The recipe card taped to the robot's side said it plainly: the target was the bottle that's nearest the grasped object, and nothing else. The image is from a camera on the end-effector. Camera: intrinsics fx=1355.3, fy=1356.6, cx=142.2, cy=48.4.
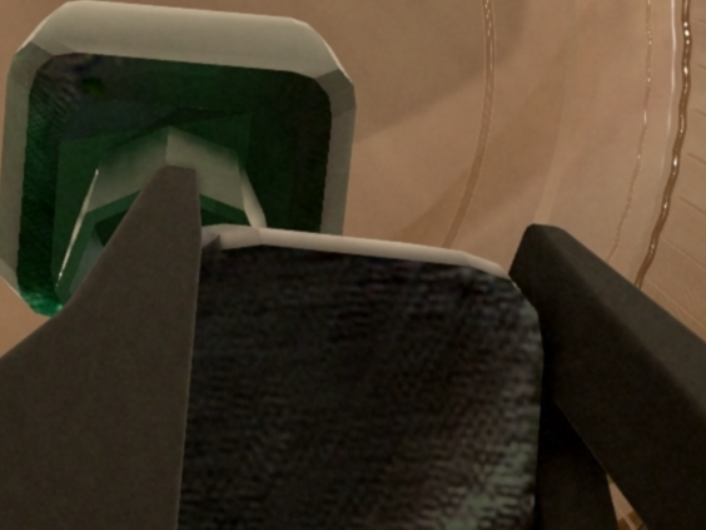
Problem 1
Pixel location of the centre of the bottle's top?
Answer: (166, 289)

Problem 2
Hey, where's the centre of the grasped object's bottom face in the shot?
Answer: (301, 379)

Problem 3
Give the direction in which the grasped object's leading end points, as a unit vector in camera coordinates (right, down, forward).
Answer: [0.00, 0.13, 0.99]

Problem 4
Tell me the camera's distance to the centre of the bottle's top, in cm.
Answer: 14.8 cm

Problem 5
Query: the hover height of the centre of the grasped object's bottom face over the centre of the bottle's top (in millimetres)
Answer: 11.8 mm

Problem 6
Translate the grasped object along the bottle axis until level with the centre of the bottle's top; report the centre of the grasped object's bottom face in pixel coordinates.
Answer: (292, 337)

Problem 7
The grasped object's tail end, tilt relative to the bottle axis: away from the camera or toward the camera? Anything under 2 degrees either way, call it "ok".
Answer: toward

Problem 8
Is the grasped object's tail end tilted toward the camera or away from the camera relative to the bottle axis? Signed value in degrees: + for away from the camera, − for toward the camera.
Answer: -15

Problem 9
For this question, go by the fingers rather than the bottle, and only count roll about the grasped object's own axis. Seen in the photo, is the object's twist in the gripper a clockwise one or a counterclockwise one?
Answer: It's a counterclockwise twist.

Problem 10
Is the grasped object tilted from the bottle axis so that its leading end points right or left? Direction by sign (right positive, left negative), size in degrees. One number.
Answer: -4

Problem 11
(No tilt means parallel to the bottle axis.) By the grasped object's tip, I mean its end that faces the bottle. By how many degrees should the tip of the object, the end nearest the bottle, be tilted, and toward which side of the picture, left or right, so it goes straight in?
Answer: 4° to the right

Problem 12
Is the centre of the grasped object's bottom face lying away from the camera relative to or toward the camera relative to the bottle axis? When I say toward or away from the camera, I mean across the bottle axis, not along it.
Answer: away

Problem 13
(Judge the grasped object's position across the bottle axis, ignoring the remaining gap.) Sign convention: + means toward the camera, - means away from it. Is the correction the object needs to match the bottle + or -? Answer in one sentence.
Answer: The correction is +.
